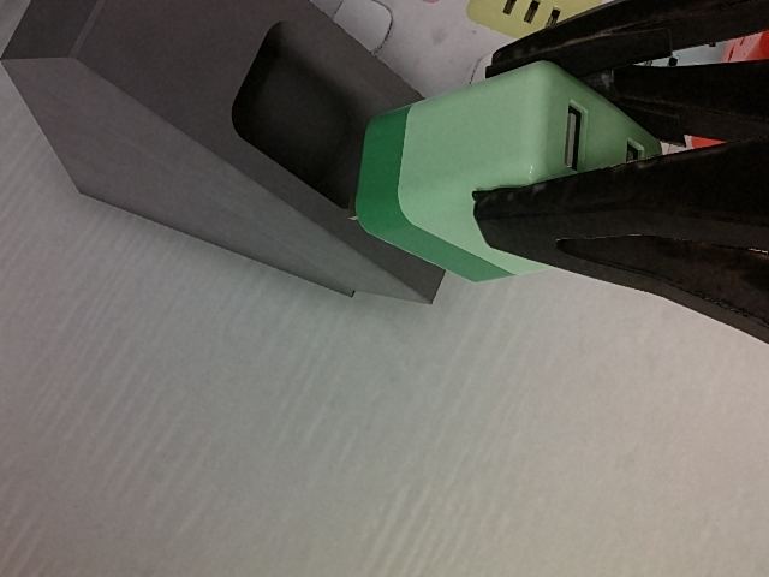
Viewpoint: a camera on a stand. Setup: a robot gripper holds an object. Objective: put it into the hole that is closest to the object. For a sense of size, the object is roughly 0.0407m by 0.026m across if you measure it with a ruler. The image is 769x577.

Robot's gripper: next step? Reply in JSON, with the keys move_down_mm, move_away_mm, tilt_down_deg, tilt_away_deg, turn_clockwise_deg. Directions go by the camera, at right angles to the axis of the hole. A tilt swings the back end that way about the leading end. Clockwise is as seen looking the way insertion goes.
{"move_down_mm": -21.3, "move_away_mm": 5.3, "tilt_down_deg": 15, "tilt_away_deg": -4, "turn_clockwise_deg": 8}
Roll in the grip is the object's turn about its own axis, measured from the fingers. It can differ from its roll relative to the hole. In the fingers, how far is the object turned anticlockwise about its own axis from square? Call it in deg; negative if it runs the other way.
2
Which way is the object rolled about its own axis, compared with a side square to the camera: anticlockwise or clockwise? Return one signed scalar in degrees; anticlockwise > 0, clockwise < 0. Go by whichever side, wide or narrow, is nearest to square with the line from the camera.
-30
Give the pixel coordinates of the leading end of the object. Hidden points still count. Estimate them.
(371, 216)
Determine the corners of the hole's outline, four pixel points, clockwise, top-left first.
(278, 9), (404, 111), (355, 218), (222, 124)
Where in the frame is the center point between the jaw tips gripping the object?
(494, 146)
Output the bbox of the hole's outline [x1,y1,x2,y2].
[222, 9, 404, 218]
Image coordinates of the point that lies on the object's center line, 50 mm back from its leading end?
(555, 168)
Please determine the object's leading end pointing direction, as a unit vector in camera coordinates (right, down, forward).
[-0.70, 0.14, 0.70]
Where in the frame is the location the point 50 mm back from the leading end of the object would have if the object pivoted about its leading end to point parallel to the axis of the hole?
(543, 236)
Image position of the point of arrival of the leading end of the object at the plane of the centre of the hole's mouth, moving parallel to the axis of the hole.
(294, 207)
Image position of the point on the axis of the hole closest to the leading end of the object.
(396, 120)
